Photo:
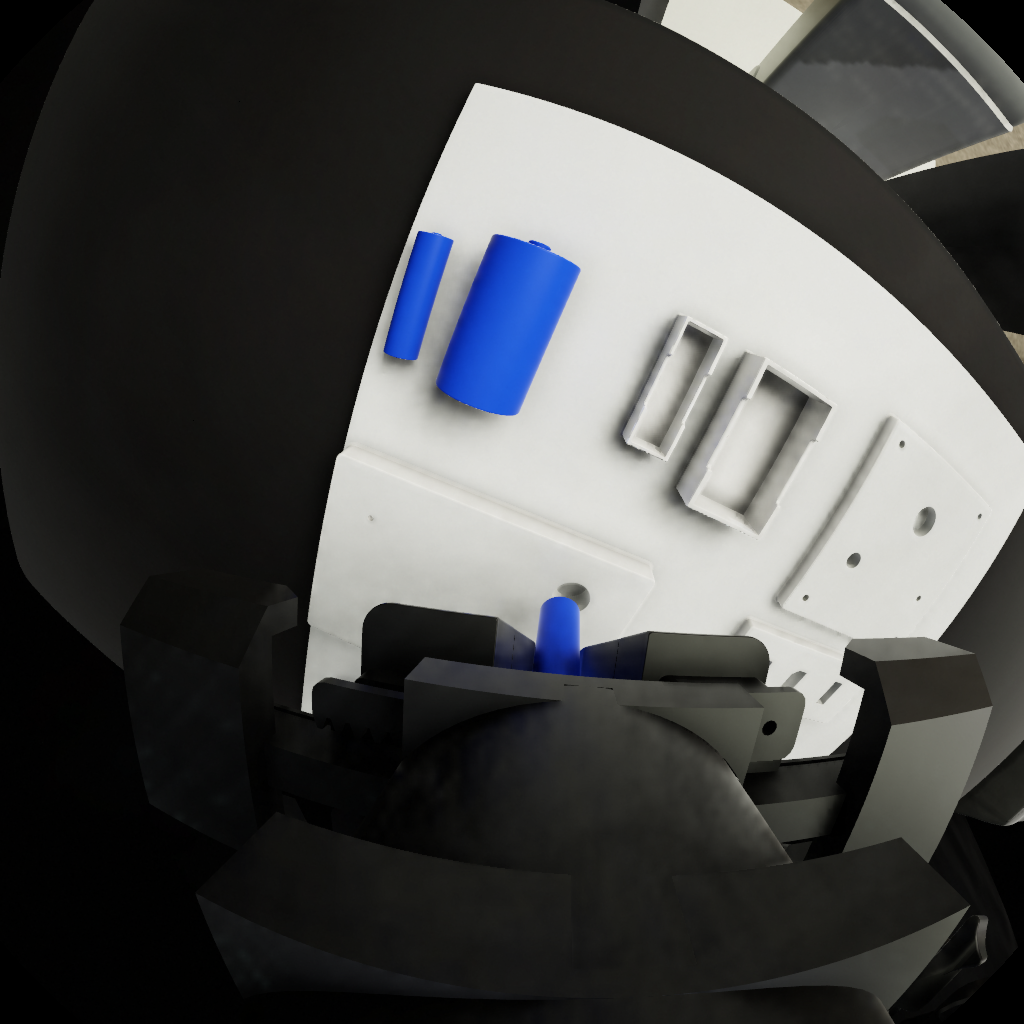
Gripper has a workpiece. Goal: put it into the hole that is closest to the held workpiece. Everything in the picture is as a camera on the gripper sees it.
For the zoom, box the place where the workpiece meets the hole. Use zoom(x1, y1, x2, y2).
zoom(450, 510, 670, 730)
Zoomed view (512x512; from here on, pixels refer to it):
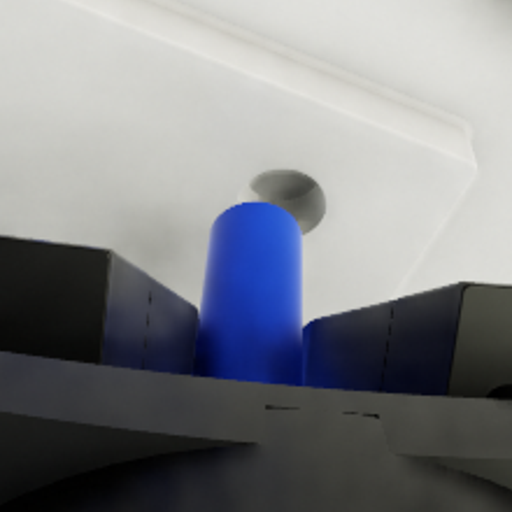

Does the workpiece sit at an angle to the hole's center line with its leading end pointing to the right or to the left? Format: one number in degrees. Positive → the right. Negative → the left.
1

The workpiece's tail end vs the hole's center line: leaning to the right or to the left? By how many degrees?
left, 1°

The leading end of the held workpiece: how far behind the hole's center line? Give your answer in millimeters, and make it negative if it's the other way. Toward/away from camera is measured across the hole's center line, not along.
-8.6

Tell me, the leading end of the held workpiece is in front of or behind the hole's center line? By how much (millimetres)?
in front, 8.6 mm

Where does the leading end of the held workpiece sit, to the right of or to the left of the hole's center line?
left

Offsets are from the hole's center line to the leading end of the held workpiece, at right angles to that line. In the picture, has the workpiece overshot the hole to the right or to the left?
It has overshot to the left.
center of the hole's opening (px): [282, 205]
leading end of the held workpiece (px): [255, 238]
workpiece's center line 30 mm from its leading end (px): [248, 352]
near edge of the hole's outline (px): [282, 169]
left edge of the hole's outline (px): [238, 205]
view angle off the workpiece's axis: 35°
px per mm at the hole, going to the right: 5.2
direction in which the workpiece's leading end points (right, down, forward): [0.12, -0.38, 0.92]
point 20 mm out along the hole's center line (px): [281, 271]
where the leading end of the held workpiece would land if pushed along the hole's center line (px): [257, 168]
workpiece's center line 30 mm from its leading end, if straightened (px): [250, 359]
